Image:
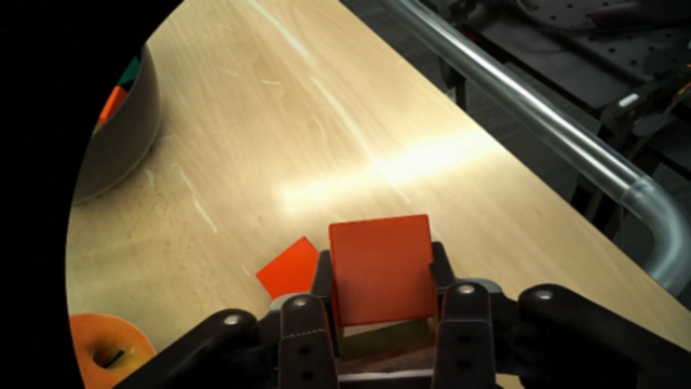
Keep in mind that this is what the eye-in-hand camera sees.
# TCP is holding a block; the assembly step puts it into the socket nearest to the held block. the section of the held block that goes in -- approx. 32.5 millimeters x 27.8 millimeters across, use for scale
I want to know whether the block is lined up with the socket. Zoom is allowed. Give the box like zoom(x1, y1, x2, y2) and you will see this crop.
zoom(240, 79, 550, 389)
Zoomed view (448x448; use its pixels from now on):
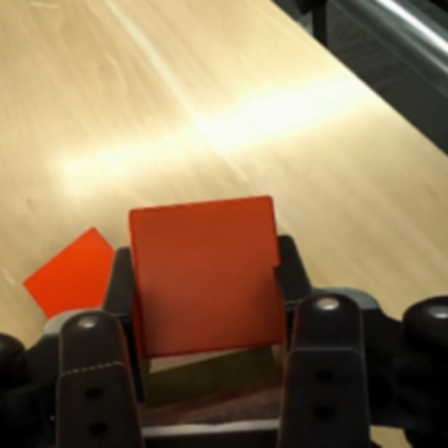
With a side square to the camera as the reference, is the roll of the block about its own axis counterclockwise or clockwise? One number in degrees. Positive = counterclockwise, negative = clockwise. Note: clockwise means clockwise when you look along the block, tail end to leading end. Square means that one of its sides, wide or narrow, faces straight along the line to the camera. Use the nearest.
6
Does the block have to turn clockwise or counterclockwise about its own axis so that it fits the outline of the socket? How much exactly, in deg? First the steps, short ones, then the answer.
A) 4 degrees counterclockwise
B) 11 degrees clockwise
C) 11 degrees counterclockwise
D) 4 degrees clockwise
Across its leading end, its midline runs from [141, 353] to [278, 338]
Matched to the socket, that would run from [142, 352] to [280, 339]
So it's rolled about 11° counterclockwise
Final answer: B
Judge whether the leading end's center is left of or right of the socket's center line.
right
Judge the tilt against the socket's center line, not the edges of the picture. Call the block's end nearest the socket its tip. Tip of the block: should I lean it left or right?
Right.
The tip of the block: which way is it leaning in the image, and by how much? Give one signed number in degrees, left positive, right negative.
9°
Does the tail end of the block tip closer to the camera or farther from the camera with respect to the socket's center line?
farther
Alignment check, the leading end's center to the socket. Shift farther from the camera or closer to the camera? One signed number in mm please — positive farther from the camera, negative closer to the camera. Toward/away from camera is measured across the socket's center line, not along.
13.9
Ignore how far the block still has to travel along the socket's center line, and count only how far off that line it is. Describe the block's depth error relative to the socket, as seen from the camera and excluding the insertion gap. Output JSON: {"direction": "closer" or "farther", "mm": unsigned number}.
{"direction": "closer", "mm": 13.9}
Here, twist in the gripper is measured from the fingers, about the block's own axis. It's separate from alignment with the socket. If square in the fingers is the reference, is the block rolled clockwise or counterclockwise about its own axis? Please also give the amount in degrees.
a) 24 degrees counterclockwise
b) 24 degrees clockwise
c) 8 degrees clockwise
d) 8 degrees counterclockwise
d
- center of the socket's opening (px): [202, 377]
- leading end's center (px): [210, 345]
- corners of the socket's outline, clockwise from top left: [140, 375], [270, 343], [277, 379], [122, 416]
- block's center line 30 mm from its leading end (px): [195, 218]
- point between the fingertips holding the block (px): [207, 277]
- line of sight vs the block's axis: 84 degrees
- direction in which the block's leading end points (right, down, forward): [0.11, 0.98, -0.14]
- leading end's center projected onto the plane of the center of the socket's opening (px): [222, 388]
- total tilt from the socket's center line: 12 degrees
